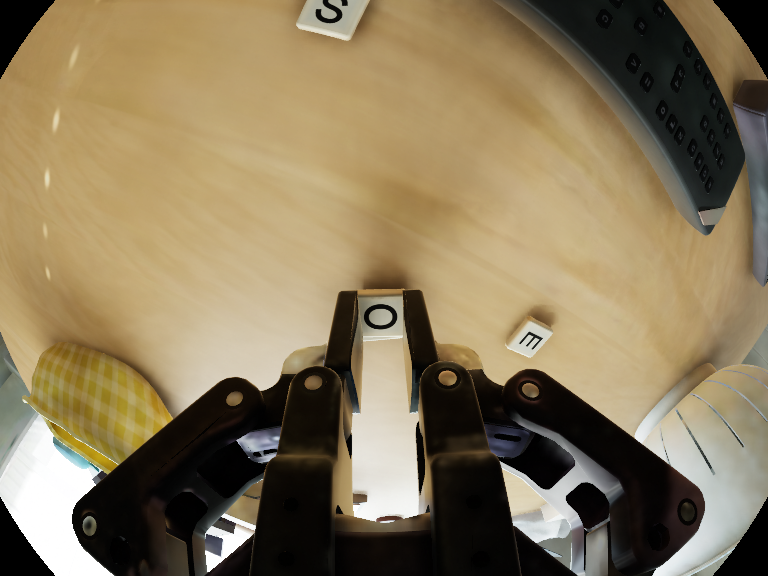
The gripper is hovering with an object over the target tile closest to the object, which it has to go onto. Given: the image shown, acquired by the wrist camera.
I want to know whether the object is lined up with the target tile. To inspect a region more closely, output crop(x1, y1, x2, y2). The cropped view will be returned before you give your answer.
crop(290, 230, 440, 380)
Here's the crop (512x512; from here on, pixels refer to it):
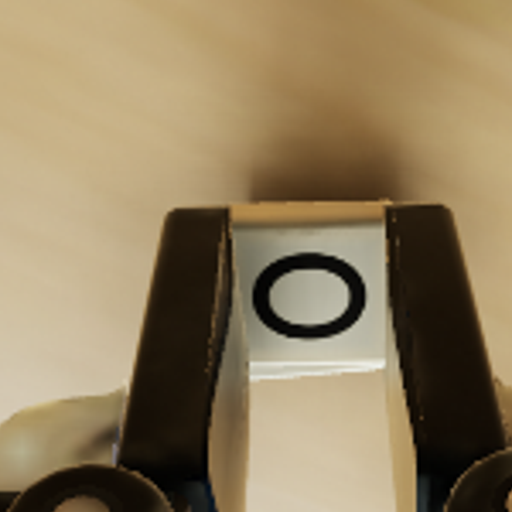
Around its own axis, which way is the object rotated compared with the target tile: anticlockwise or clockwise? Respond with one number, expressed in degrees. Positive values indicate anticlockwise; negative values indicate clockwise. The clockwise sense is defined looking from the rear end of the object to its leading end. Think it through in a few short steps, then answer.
Across its leading end, its midline runs from (221, 277) to (398, 274)
Matched to the target tile, that would run from (222, 283) to (397, 267)
So it's rolled about 5° clockwise
=> -5
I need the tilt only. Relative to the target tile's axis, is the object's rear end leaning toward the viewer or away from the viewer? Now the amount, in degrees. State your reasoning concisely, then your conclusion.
If it were straight, the object would be seen about 34° from end-on
It's seen about 33° from end-on
Its rear end leans 34 - 33 = 1° toward the viewer, so its leading end points away from the viewer
=> 1° toward
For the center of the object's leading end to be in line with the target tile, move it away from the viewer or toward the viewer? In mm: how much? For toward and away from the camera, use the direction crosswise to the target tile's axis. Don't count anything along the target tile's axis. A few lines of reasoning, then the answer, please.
Leading end at (309, 276), target tile at (310, 315)
Gap along the axis ≈ 4.3 mm
Pushed straight on, it lands at (309, 253)
Its miss has a component of 62.2 px toward the viewer
Scale that way ≈ 7.33 px/mm
Offset = 62.2 / 7.33 = 8.5 mm
=> 8.5 mm away
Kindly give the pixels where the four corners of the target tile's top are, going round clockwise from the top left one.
(215, 254), (387, 238), (397, 371), (239, 385)
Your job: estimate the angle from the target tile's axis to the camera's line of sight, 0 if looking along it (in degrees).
37
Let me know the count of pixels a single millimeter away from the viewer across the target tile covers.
7.0
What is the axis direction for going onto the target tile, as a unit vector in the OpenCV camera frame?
[-0.02, -0.50, 0.87]
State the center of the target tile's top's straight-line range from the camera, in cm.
11.7 cm
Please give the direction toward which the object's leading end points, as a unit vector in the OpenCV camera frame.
[-0.02, -0.49, 0.87]
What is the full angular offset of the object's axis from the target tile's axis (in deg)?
1
